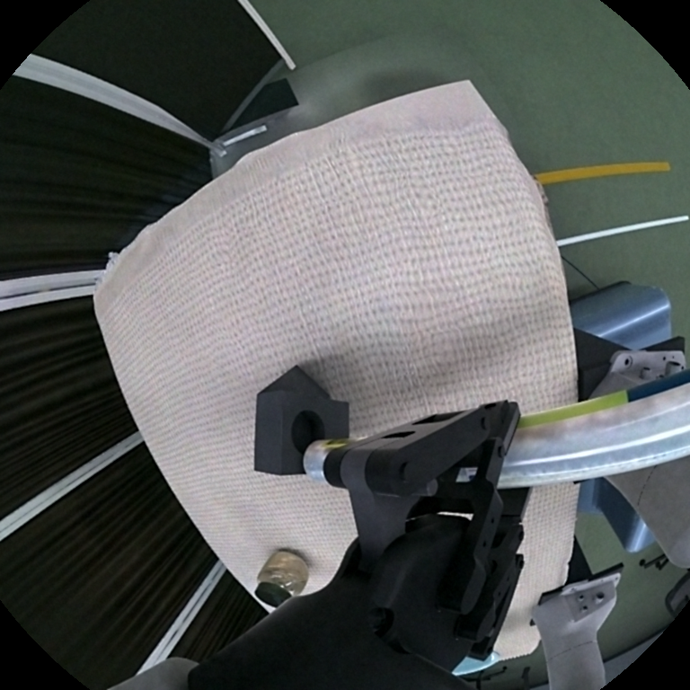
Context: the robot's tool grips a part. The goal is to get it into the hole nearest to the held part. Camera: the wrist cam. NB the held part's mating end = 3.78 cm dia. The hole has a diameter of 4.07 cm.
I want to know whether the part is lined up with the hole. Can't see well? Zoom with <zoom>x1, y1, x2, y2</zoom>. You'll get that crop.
<zoom>210, 380, 390, 560</zoom>
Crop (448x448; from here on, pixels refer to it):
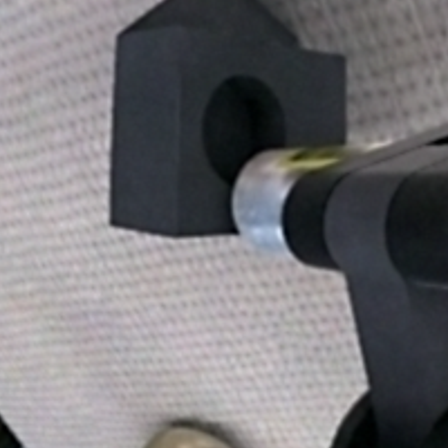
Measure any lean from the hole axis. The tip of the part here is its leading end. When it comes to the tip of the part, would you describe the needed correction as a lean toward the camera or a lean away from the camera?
Toward
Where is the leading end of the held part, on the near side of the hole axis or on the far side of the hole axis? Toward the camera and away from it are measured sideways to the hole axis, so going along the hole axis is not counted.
Far side
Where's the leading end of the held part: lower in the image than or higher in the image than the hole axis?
Lower
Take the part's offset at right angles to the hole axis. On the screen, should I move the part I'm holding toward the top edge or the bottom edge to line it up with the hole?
top
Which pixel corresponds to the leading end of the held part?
(274, 202)
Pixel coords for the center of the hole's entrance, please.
(246, 131)
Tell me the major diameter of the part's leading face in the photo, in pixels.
104 px
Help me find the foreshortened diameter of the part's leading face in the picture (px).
85 px
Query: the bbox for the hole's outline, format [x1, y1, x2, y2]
[201, 74, 286, 189]
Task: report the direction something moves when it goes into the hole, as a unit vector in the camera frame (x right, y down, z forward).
[-0.77, 0.21, 0.60]
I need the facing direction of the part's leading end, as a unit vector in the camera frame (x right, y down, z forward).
[-0.67, 0.27, 0.69]
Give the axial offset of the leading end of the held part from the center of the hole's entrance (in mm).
5 mm
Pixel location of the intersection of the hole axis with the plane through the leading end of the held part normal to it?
(255, 131)
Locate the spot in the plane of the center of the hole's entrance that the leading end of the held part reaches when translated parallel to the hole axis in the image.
(265, 201)
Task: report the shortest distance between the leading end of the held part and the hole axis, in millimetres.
27 mm
